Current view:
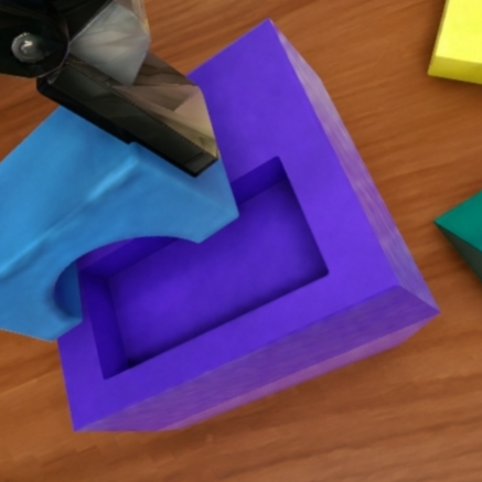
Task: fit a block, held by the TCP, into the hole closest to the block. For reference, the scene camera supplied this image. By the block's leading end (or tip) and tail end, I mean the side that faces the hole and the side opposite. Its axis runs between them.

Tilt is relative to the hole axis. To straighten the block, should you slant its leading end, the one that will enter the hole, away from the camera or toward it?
away
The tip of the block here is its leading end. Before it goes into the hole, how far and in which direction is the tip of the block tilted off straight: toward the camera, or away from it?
11° toward the camera
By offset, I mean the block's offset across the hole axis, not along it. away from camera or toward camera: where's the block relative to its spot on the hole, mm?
away from camera, 12.5 mm
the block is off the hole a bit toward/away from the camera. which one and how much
away, 12.5 mm
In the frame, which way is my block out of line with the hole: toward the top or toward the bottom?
top
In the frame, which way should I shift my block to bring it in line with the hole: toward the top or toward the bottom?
bottom
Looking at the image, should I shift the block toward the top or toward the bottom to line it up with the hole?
Shift it toward the bottom of the image.
